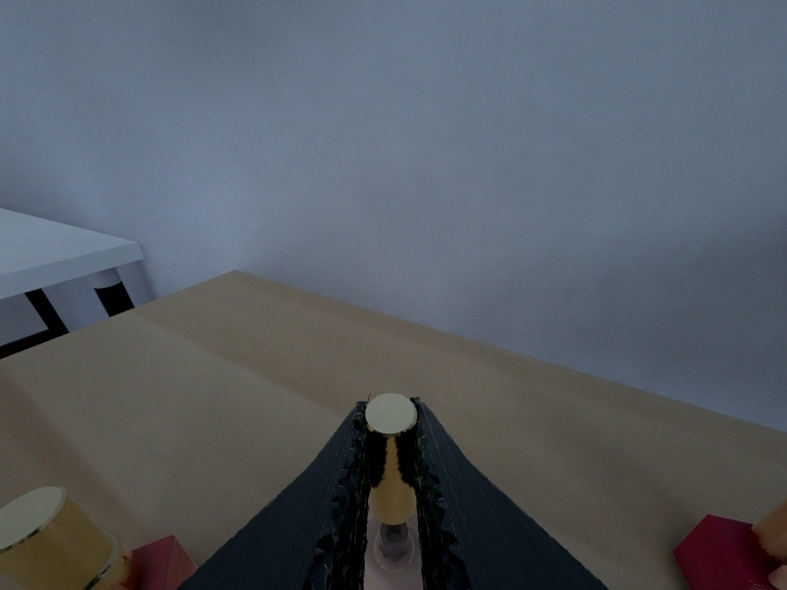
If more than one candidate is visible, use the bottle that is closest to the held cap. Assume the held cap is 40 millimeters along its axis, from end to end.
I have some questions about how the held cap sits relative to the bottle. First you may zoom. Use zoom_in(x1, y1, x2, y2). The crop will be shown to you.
zoom_in(280, 390, 480, 590)
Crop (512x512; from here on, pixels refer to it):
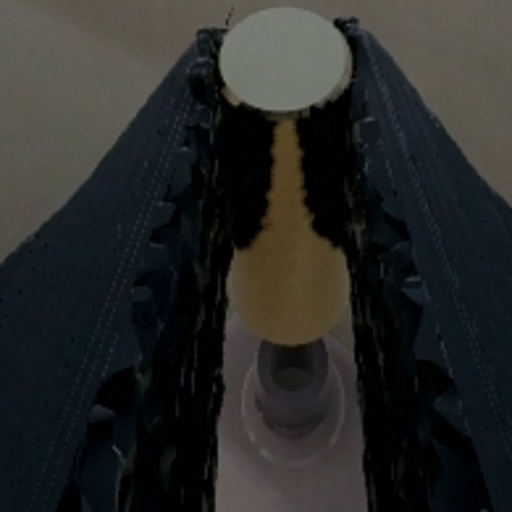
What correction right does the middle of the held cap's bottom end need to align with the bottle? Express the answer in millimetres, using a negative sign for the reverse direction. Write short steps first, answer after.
Lower end at [291, 272], bottle at [292, 362]
Gap along the axis ≈ 18.2 mm
Pushed straight on, it lands at [291, 344]
Its miss has a component of 0.9 px left
Scale that way ≈ 7.24 px/mm
Offset = 0.9 / 7.24 = 0.1 mm
So: 0.1
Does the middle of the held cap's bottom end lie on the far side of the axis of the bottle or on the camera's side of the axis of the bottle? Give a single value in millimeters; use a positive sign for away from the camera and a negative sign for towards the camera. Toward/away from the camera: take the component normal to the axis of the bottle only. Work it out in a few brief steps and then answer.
Lower end at [291, 272], bottle at [292, 362]
Gap along the axis ≈ 18.2 mm
Pushed straight on, it lands at [291, 344]
Its miss has a component of 17.4 px away from the camera
Scale that way ≈ 8.55 px/mm
Offset = 17.4 / 8.55 = 2.0 mm
So: 2.0
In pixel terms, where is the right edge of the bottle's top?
[330, 361]
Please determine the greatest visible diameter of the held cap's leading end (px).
136
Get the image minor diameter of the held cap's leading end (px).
125
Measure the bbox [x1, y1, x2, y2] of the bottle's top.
[255, 319, 330, 408]
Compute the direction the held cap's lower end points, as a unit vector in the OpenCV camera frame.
[0.02, 0.89, 0.46]
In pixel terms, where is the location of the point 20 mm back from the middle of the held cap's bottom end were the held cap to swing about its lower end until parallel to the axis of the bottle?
[290, 175]
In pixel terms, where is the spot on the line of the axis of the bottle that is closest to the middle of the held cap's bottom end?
[292, 289]
